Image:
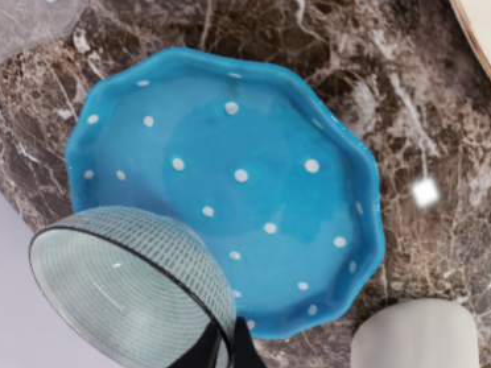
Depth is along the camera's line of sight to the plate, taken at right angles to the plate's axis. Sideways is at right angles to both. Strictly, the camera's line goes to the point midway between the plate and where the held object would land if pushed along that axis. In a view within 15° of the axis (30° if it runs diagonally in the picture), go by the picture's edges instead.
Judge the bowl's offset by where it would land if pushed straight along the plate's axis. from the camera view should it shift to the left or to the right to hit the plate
to the right

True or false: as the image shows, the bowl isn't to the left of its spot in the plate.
False

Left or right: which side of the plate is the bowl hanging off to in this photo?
left

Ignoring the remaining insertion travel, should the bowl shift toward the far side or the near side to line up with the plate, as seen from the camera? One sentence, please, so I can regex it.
It should shift toward the near side.

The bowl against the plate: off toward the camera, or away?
away

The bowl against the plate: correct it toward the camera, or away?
toward the camera
